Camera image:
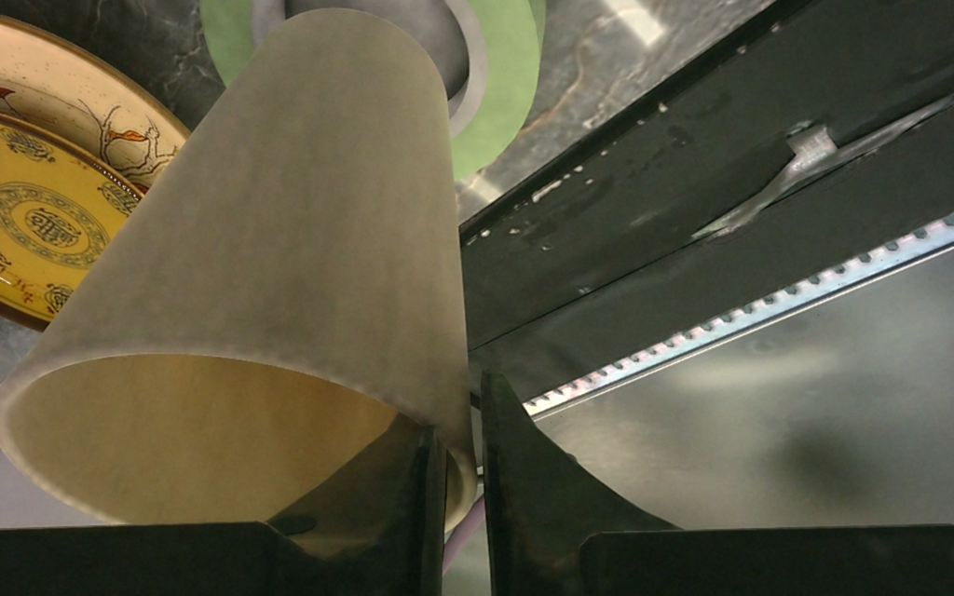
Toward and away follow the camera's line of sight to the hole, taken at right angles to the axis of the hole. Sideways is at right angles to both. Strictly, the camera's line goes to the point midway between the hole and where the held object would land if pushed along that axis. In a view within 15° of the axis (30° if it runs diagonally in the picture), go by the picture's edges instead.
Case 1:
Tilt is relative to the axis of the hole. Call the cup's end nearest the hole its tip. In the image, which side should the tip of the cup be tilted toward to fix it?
Right
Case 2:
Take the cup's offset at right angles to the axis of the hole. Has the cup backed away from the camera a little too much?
Yes
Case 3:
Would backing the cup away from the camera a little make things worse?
Yes
